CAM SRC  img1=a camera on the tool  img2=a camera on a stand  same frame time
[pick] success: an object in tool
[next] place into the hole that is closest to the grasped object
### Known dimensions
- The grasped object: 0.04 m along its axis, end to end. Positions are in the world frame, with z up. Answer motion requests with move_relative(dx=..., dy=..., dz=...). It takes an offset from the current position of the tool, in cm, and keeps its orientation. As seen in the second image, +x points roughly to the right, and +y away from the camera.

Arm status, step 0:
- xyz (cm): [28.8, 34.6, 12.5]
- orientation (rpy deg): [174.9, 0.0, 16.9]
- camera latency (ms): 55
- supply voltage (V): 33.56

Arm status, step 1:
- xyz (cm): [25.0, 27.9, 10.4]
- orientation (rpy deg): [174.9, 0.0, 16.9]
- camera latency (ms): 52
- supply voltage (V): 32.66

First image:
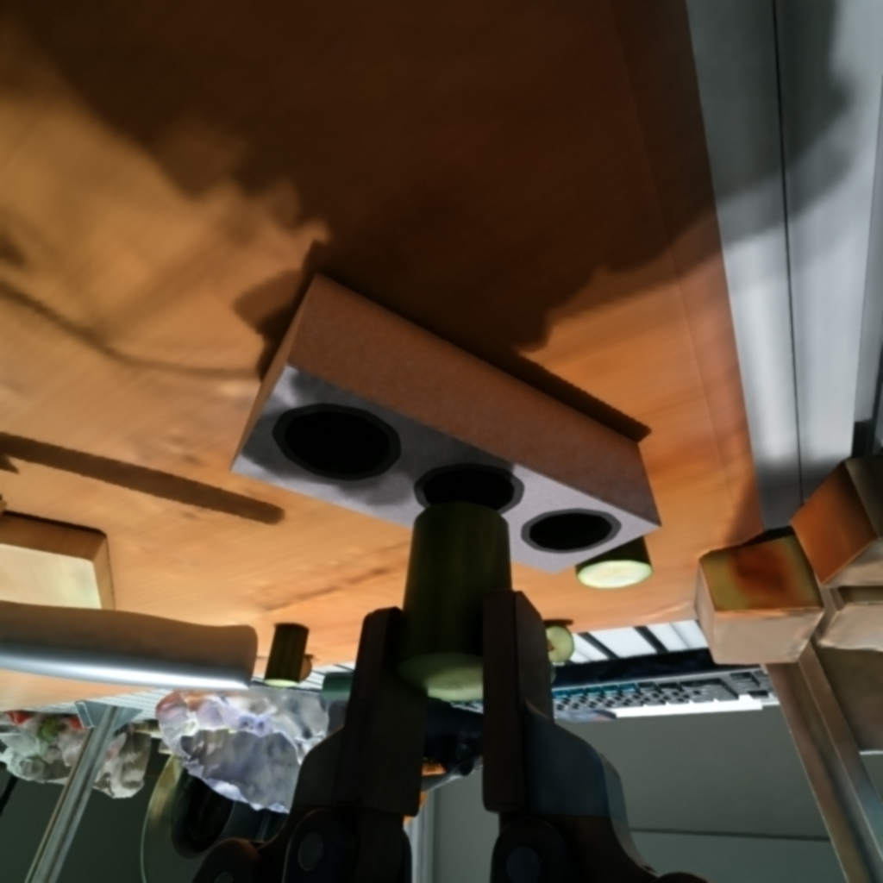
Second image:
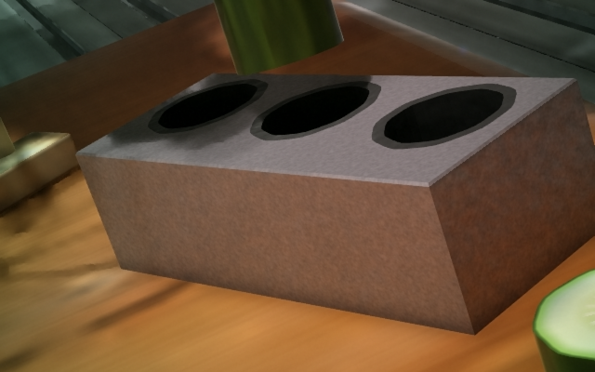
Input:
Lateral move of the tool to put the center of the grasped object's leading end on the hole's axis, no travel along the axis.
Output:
move_relative(dx=0.2, dy=-0.2, dz=0.0)

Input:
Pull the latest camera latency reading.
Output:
52 ms

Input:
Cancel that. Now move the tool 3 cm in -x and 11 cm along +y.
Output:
move_relative(dx=-3.0, dy=11.0, dz=0.0)
